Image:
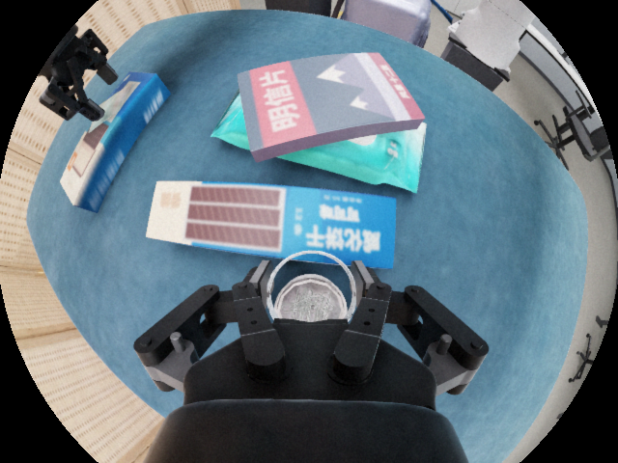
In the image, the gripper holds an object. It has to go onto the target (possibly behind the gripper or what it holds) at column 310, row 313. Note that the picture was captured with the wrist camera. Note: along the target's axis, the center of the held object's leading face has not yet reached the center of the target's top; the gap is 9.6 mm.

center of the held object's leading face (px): (311, 294)
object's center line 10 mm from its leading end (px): (311, 295)
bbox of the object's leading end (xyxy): [270, 253, 352, 333]
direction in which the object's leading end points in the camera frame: [0.01, 0.19, 0.98]
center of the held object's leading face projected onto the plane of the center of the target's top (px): (311, 292)
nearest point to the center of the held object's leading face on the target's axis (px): (310, 316)
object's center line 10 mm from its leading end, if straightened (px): (311, 296)
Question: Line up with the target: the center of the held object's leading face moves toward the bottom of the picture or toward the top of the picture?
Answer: down
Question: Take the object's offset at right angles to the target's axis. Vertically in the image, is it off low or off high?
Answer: High
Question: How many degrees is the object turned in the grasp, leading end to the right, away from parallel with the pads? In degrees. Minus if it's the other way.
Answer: -0.5
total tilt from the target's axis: 2.2°
